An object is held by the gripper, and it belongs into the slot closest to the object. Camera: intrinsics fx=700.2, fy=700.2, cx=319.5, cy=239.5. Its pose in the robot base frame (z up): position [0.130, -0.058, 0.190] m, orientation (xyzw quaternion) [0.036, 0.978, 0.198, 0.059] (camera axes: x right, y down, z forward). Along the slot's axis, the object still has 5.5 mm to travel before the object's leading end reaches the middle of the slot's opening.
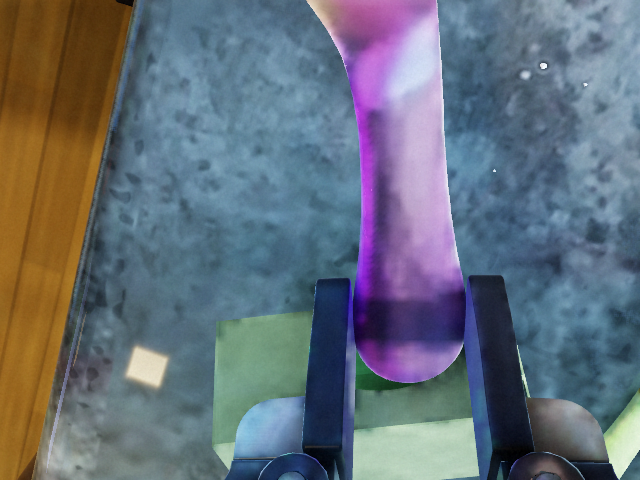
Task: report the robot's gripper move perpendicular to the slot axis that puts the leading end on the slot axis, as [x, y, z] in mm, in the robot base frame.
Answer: [5.8, -2.2, -3.6]
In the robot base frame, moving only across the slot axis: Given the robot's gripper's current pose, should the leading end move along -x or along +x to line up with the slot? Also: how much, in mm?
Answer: 6 mm +x
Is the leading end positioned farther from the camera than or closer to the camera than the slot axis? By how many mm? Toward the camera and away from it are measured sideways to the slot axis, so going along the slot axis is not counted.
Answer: 4 mm closer
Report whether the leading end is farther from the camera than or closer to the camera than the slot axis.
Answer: closer
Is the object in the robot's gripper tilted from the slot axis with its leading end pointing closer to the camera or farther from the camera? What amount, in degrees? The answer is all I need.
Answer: 6° closer
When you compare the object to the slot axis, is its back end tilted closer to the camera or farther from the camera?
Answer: farther
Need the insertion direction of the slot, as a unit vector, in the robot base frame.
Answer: [0.00, 0.85, -0.52]
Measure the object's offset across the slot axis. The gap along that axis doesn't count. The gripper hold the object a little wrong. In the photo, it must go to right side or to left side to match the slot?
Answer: Left side
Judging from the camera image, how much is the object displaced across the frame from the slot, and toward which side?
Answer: 6 mm toward the right
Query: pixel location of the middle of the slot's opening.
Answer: (389, 363)
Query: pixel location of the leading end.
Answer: (414, 369)
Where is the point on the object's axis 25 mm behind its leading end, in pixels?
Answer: (409, 303)
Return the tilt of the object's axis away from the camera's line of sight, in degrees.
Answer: 31
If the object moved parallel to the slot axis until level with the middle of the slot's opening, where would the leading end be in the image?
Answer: (414, 379)
